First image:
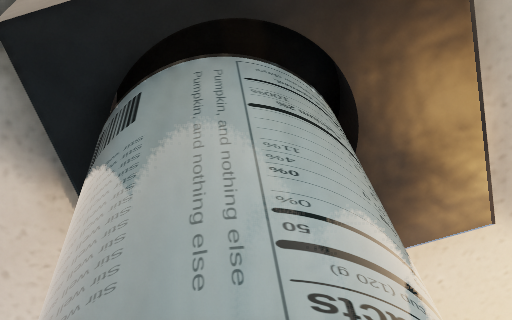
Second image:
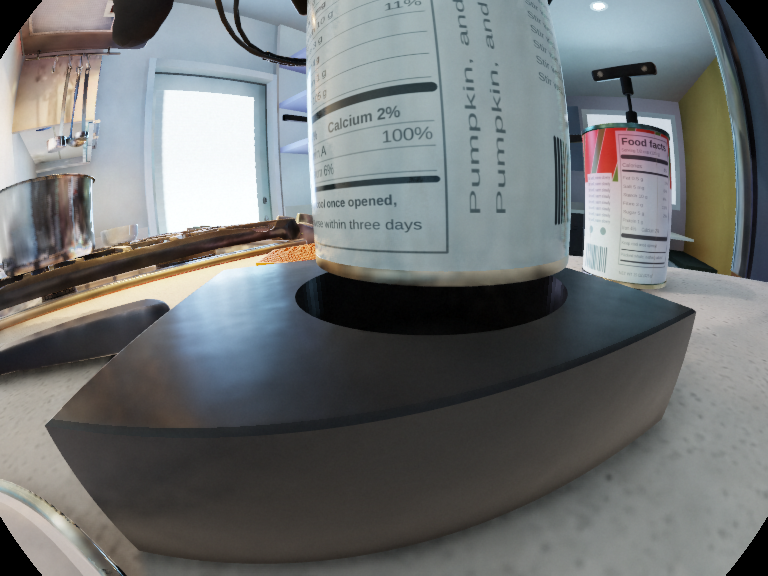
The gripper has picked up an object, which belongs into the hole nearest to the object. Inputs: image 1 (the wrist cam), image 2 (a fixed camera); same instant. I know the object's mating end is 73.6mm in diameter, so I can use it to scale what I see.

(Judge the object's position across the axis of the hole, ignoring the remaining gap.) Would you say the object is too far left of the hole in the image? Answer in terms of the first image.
Yes
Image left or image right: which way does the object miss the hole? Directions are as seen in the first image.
Image left
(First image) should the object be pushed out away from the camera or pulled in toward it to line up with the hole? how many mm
pulled in toward the camera, 6.8 mm
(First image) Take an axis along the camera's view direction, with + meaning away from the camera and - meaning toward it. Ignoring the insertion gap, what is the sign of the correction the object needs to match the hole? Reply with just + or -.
-
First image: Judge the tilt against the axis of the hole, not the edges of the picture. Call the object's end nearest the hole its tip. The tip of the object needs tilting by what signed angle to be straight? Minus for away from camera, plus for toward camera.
+2°
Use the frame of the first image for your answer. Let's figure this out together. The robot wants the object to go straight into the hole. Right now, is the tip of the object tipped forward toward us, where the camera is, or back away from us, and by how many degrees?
Back away from us, 2 degrees.
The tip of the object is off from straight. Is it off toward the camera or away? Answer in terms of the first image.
away
